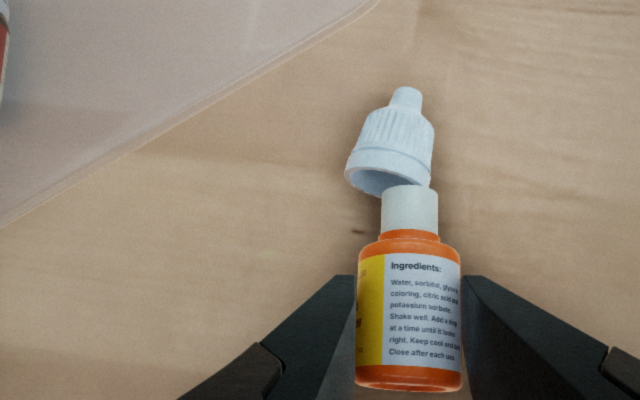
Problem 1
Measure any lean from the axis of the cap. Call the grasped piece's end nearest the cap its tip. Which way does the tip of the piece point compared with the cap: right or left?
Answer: Left
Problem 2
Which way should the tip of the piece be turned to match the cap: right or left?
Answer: Right
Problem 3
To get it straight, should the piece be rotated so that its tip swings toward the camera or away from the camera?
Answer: Toward the camera
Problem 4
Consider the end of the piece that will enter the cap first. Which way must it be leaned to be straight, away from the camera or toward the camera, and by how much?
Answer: Toward the camera, 3°
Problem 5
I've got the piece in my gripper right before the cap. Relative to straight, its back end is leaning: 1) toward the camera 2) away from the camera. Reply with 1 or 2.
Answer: 1
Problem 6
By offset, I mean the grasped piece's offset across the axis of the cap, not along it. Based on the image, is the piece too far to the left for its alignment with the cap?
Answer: No
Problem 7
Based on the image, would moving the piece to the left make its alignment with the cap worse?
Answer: No
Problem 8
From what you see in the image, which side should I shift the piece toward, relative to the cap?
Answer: The left
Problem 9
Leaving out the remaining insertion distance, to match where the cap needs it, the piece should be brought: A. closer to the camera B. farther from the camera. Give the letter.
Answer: B
